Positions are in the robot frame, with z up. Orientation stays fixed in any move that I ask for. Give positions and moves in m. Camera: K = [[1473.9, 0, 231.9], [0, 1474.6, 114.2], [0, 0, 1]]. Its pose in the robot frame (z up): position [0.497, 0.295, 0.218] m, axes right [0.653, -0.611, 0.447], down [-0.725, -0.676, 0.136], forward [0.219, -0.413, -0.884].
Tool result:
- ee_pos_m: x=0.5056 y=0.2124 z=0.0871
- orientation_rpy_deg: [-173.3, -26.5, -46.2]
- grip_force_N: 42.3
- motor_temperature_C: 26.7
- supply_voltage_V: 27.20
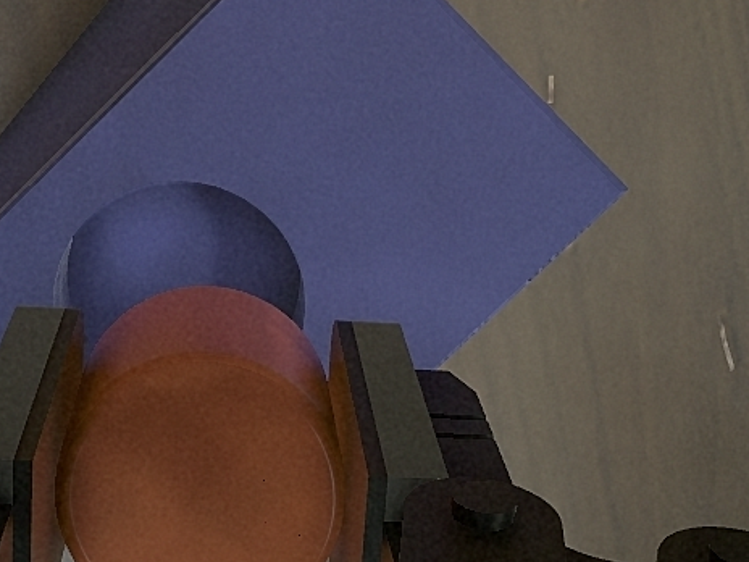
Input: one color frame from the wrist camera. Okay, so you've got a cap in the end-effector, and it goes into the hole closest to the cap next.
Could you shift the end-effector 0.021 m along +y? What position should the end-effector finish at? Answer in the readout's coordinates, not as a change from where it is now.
x=0.5056 y=0.2334 z=0.0871

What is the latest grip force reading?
42.3 N
